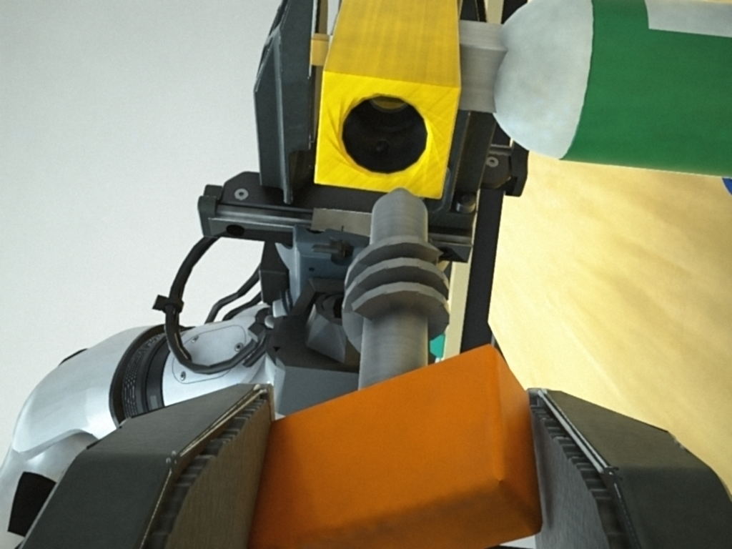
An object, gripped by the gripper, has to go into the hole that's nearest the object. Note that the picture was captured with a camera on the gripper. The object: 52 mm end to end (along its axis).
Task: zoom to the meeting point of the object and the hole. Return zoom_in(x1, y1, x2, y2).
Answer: zoom_in(230, 30, 590, 390)
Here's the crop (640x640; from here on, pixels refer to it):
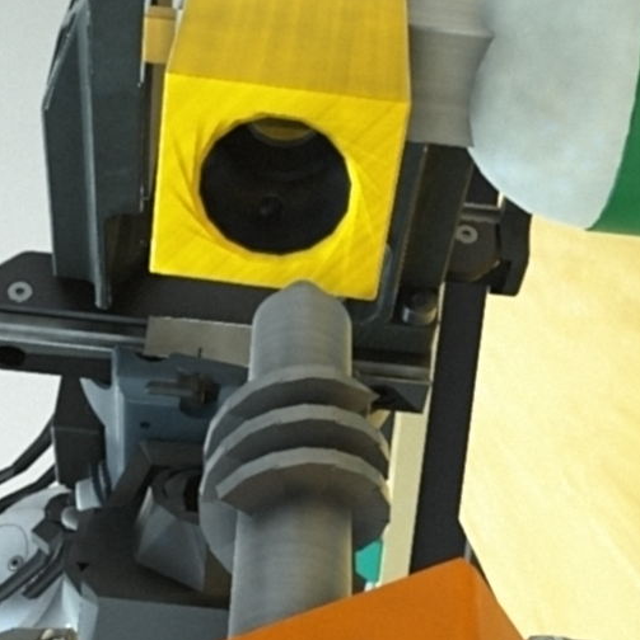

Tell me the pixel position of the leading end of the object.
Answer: (303, 291)

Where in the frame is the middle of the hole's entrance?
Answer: (273, 190)

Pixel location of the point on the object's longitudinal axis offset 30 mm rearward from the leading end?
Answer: (291, 589)

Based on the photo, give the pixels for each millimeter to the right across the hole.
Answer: 11.9

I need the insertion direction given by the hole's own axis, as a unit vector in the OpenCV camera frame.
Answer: [0.06, -0.60, 0.80]

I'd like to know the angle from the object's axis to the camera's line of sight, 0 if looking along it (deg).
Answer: 35.8°

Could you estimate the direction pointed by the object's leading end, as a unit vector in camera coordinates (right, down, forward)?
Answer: [0.05, -0.66, 0.75]

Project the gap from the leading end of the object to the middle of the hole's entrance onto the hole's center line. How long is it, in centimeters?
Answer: 1.89 cm

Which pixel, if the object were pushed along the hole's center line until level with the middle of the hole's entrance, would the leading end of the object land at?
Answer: (309, 173)

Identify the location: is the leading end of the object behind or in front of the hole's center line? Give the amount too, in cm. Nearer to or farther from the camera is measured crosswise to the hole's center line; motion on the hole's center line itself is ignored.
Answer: in front, 0.18 cm

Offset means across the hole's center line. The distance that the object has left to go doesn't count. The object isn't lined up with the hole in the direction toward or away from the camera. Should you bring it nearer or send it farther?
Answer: Farther

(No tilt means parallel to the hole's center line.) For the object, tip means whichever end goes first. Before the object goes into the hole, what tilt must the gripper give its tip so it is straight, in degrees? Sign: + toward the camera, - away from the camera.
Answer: -4.3°

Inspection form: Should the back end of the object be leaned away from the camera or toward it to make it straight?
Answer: The back end should be leaned 4.3° toward the camera.

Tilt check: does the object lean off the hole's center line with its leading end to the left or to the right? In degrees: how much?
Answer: left, 0.5°
